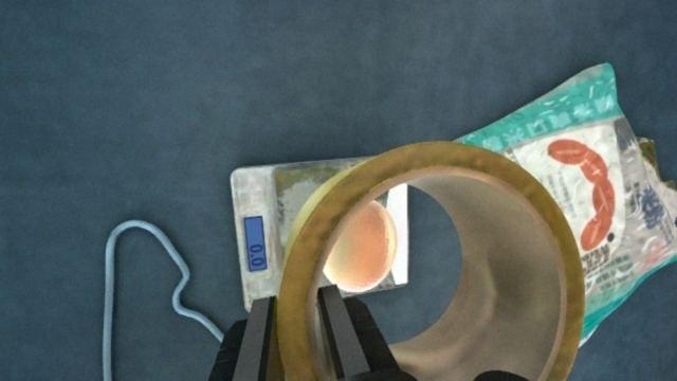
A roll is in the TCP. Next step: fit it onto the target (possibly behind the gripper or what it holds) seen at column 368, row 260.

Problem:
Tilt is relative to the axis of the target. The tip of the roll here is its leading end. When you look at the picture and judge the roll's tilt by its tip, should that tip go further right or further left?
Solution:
The tip should go further left.
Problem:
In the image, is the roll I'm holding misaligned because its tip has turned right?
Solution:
Yes
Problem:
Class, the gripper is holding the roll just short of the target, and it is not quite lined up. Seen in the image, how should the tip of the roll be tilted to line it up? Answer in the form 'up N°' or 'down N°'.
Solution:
up 9°
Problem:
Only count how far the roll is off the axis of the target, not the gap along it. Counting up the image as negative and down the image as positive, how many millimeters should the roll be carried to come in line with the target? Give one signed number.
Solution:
+4.9 mm
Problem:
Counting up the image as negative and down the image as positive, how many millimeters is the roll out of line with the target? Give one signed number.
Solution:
-4.9 mm
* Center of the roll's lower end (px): [388, 263]
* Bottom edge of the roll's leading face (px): [390, 365]
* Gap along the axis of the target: 14.9 mm
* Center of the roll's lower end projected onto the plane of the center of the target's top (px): [377, 251]
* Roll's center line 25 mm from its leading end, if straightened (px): [411, 288]
